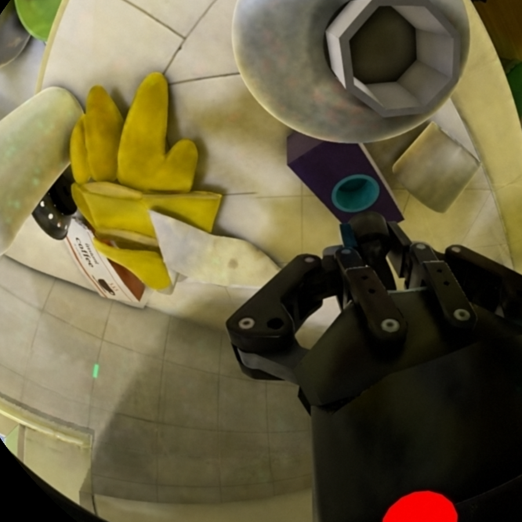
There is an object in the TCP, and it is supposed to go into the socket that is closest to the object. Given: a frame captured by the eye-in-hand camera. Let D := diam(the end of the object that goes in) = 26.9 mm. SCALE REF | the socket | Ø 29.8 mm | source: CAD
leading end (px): (366, 226)
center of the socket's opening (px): (355, 194)
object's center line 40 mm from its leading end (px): (378, 272)
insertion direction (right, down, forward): [-0.09, -0.72, 0.68]
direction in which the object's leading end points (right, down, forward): [-0.03, -0.65, 0.76]
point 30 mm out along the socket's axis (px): (364, 223)
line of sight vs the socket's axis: 41.9 degrees
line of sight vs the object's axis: 42.3 degrees
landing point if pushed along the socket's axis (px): (357, 199)
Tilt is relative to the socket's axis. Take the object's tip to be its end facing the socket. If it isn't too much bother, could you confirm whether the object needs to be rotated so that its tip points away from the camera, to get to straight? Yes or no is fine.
No
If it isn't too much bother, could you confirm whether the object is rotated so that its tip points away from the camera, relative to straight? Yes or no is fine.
Yes
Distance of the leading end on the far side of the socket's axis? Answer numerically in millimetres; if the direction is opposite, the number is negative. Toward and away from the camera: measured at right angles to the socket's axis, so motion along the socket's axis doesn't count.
+5.0
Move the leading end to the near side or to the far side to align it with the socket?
near side
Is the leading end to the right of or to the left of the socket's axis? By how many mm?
right, 0.3 mm
